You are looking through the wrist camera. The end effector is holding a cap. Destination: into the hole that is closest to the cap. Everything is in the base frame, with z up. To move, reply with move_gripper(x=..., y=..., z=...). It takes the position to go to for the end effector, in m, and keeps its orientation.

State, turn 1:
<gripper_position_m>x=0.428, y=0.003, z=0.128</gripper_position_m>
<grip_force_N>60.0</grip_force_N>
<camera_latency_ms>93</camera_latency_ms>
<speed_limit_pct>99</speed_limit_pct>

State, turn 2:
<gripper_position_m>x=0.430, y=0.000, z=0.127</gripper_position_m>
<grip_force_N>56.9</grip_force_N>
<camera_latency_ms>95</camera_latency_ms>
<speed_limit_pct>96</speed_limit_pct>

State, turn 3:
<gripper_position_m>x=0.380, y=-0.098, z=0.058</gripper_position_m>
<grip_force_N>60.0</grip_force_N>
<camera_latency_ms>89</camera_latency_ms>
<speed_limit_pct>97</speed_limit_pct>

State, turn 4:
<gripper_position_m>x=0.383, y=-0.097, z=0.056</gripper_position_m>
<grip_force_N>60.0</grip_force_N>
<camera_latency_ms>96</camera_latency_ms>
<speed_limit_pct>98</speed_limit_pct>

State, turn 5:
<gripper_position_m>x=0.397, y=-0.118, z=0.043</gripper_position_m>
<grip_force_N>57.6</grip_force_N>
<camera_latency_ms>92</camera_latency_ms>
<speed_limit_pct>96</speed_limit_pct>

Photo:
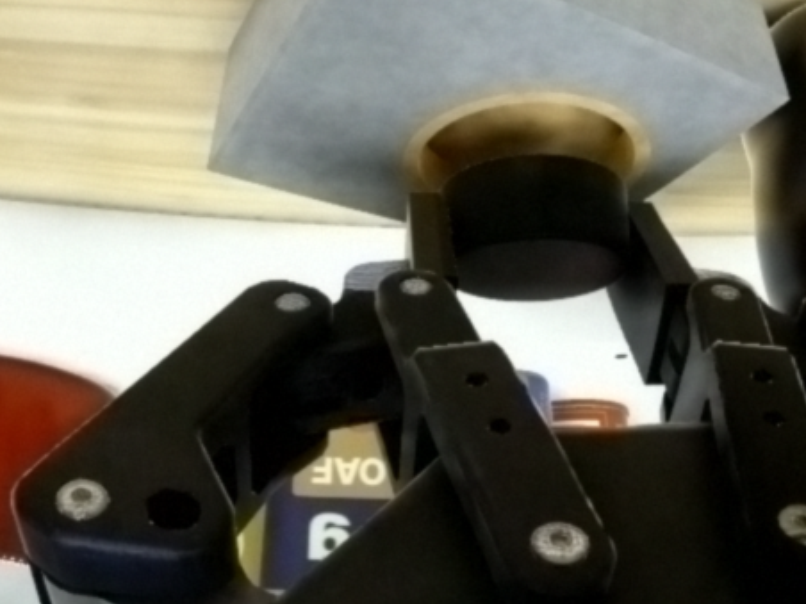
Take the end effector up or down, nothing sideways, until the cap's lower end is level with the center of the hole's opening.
move_gripper(x=0.397, y=-0.118, z=0.039)
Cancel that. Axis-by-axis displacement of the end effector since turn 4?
x=0.014, y=-0.021, z=-0.013
